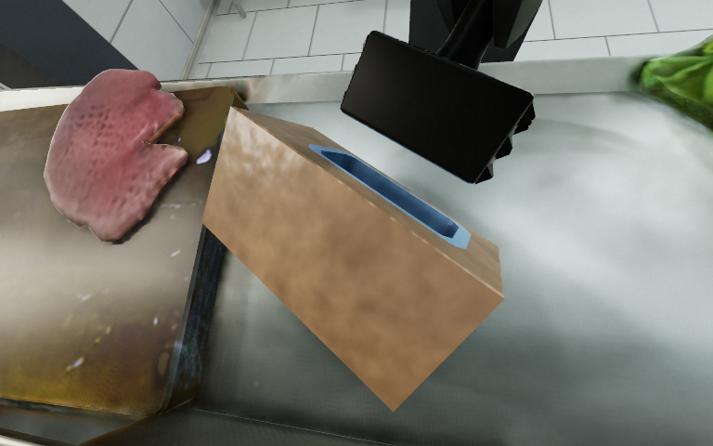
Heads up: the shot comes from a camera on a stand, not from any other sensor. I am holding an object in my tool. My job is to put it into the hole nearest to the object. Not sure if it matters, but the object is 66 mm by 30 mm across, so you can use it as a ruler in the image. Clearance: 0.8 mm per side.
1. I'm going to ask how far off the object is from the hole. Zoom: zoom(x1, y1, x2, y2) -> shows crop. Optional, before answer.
zoom(230, 0, 660, 430)
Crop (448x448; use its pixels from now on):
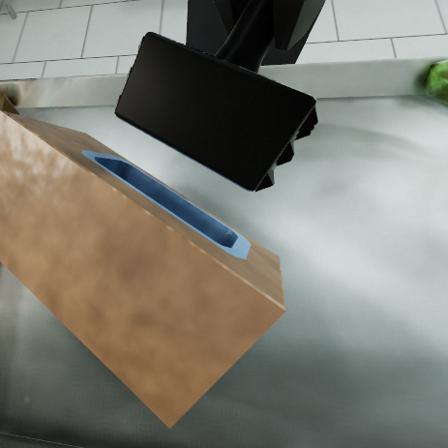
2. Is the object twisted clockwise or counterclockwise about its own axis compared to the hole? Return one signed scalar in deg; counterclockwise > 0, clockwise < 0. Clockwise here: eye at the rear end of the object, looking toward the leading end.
-1
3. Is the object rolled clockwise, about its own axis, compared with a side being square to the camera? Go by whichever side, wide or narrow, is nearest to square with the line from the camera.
yes
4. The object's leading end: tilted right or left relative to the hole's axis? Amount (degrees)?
1 degree right
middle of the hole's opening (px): [166, 196]
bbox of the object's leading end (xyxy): [109, 114, 260, 195]
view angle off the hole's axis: 77 degrees
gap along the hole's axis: 19 mm
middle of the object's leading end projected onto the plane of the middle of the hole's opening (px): [163, 195]
